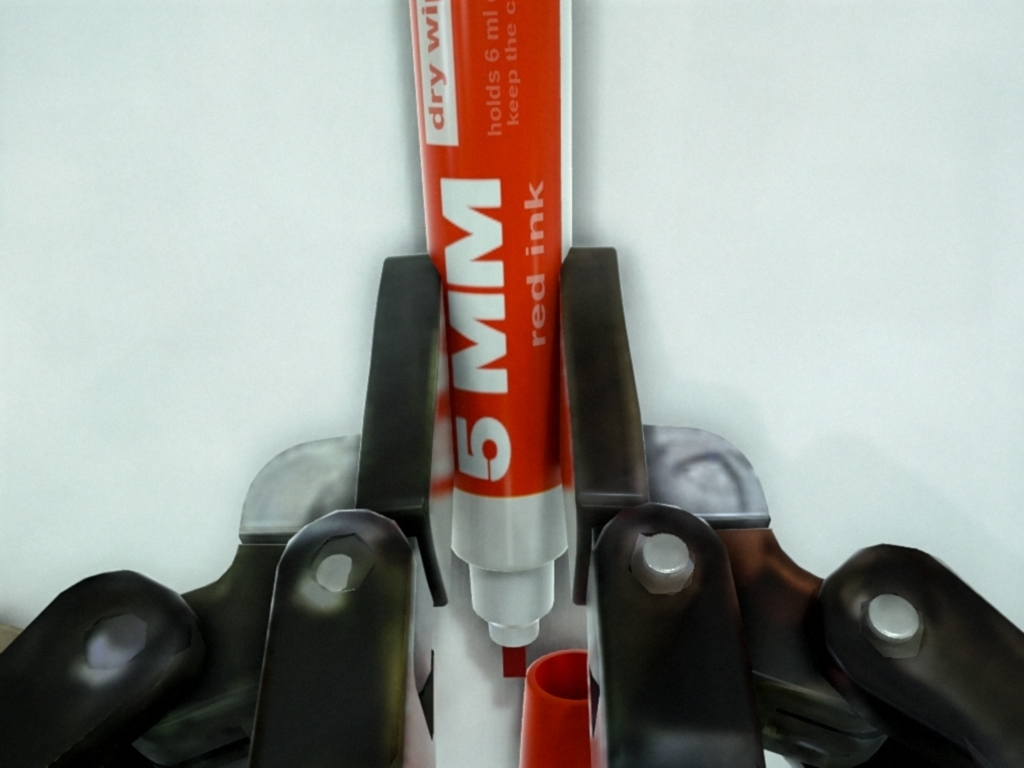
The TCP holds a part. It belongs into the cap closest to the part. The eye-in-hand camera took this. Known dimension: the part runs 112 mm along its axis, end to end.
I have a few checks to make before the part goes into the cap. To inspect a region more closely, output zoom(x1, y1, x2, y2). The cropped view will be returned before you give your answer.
zoom(350, 448, 670, 768)
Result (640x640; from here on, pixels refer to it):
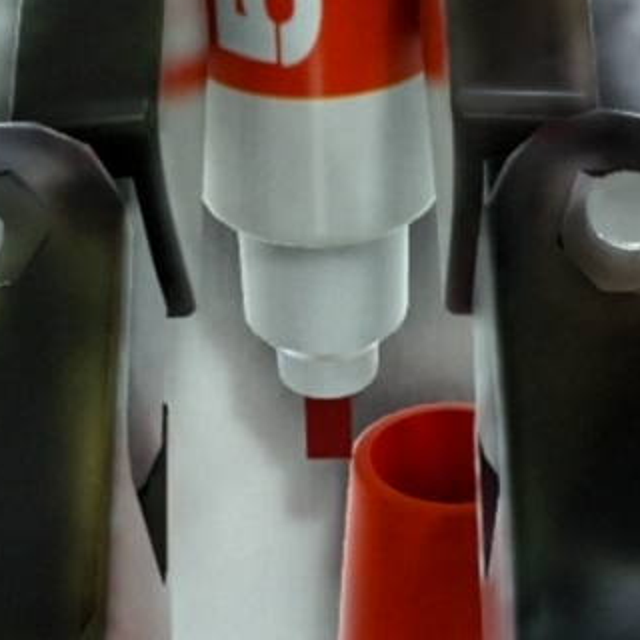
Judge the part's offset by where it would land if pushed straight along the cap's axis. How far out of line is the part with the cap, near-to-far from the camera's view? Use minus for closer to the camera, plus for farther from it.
-4 mm
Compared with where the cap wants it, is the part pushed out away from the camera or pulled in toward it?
Pulled in
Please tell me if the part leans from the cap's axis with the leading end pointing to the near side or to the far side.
Far side
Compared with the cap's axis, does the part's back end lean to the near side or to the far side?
Near side
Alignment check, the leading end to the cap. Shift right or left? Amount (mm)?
9 mm right
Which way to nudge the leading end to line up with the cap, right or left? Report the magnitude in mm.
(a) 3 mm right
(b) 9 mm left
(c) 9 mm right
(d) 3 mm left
c
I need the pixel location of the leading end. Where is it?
(330, 445)
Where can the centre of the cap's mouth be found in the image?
(452, 455)
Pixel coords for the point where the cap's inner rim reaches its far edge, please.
(449, 410)
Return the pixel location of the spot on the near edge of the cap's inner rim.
(456, 504)
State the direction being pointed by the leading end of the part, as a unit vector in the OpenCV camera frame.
[0.03, 0.94, 0.34]
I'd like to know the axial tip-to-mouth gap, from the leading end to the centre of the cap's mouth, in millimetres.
3
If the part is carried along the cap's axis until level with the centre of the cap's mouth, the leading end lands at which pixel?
(331, 485)
